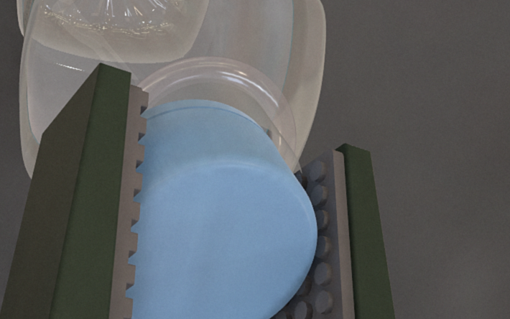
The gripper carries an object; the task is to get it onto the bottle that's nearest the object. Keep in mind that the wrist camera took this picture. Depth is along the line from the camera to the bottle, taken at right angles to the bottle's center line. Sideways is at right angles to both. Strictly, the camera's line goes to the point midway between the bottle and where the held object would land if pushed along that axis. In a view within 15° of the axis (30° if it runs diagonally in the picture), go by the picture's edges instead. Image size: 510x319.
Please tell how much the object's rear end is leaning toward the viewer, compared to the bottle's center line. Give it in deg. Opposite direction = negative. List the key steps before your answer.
Leading end at (182, 189)
10 mm back along its center line: (199, 223)
If it were straight, that would be at (195, 220)
The difference has a component of 4.4 px away from the viewer
At about 5.9 px/mm, that's 4.4 / 5.9 = 0.7 mm
Its rear end leans asin(0.7 / 10) = 4° that way, so its leading end points toward the viewer
Answer: -4

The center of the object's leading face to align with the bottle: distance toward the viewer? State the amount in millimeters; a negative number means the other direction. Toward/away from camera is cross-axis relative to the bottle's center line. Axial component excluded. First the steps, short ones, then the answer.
Leading end at (182, 189), bottle at (203, 149)
Gap along the axis ≈ 14.7 mm
Pushed straight on, it lands at (167, 150)
Its miss has a component of 14.3 px toward the viewer
Scale that way ≈ 5.17 px/mm
Offset = 14.3 / 5.17 = 2.8 mm
Answer: -2.8

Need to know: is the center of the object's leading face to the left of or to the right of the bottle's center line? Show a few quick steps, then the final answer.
Leading end at (182, 189), bottle at (203, 149)
Gap along the axis ≈ 14.7 mm
Pushed straight on, it lands at (167, 150)
Its miss has a component of 33.6 px to the left
Scale that way ≈ 5.77 px/mm
Offset = 33.6 / 5.77 = 5.8 mm
Answer: left
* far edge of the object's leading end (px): (216, 262)
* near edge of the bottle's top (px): (167, 66)
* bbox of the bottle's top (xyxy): [108, 59, 297, 233]
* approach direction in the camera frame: [-0.16, -0.33, 0.93]
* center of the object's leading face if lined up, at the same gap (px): (222, 188)
